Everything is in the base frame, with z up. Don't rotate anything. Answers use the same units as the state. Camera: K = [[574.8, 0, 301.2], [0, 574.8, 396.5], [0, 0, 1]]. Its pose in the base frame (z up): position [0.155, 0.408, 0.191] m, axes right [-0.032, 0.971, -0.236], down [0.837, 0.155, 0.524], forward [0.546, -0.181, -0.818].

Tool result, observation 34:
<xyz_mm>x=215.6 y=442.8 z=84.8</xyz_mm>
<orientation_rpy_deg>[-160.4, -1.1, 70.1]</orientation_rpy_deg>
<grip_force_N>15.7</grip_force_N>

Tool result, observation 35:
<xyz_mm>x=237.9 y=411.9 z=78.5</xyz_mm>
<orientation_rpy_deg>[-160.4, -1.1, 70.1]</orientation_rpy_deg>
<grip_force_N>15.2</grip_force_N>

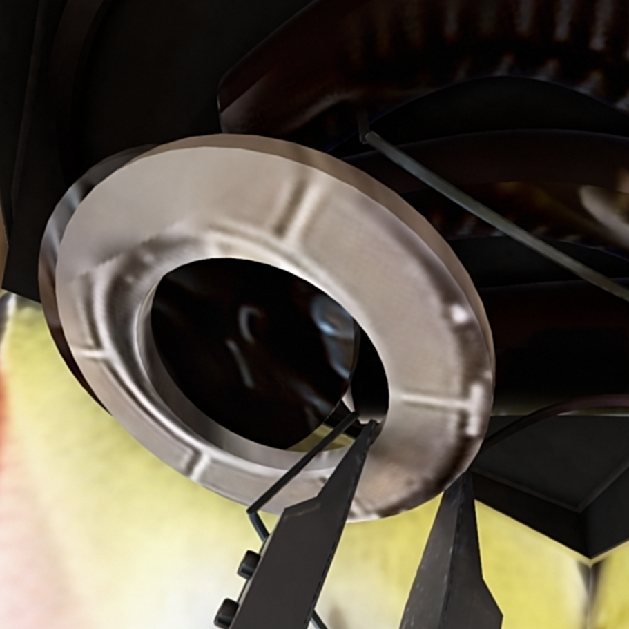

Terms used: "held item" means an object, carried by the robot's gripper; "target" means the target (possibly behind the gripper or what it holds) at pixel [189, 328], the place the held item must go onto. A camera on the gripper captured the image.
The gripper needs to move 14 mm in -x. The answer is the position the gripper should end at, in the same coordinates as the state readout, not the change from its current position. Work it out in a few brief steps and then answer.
Now at x=237.9 y=411.9 z=78.5
Move by x=-14.0 y=0.0 z=0.0
x: 237.9 - 14.0 = 223.9
y: 411.9 + 0.0 = 411.9
z: 78.5 + 0.0 = 78.5
Final answer: x=223.9 y=411.9 z=78.5
